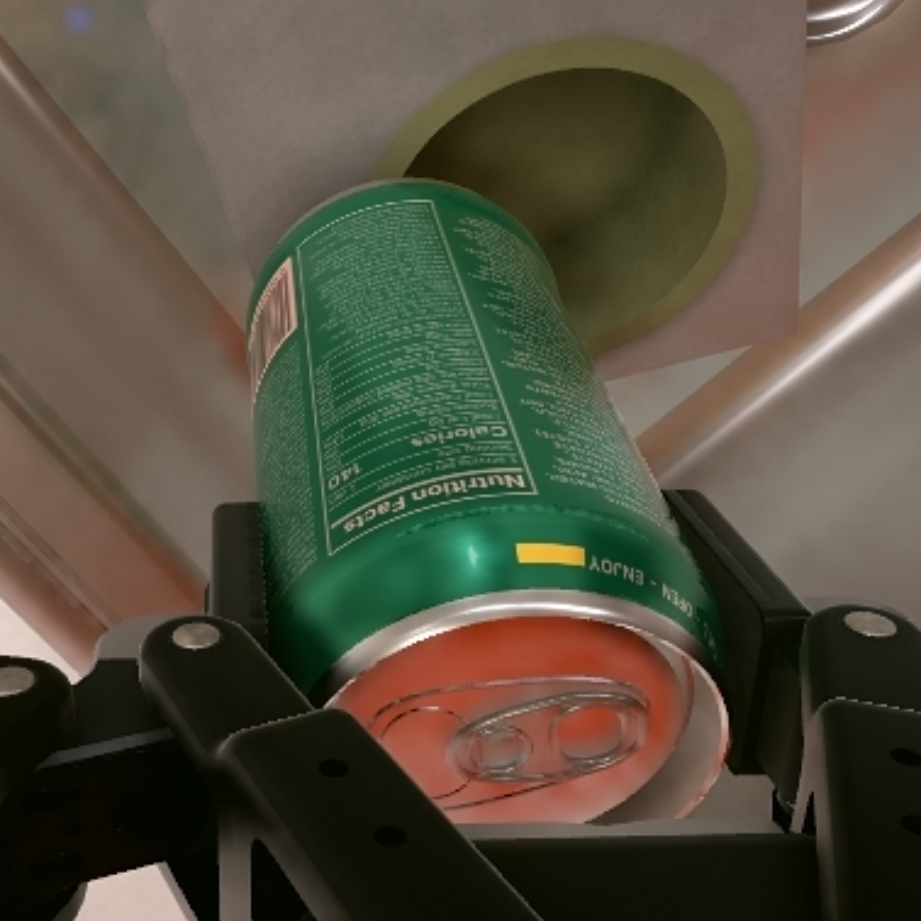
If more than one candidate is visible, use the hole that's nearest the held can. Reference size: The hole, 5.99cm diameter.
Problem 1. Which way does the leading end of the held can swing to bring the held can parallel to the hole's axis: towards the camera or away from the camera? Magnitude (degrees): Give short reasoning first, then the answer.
Leading end at (396, 309)
50 mm back along its center line: (438, 482)
If it were straight, that would be at (438, 521)
The difference has a component of 34.7 px towards the camera
At about 4.35 px/mm, that's 34.7 / 4.35 = 8.0 mm
Its back end leans asin(8.0 / 50) = 9° that way, so its leading end points away from the camera
=> 9 degrees towards

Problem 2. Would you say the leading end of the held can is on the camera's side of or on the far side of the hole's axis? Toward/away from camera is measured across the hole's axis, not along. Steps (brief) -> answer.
Leading end at (396, 309), hole at (554, 223)
Gap along the axis ≈ 7.2 mm
Pushed straight in, it lands at (390, 284)
Its miss has a component of 9.3 px away from the camera
Scale that way ≈ 4.33 px/mm
Offset = 9.3 / 4.33 = 2.1 mm
=> Far side

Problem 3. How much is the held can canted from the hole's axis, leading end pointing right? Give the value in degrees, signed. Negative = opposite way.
-2

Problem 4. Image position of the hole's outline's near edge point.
(523, 79)

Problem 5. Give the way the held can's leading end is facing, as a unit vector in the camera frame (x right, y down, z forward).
[-0.04, -0.62, 0.79]
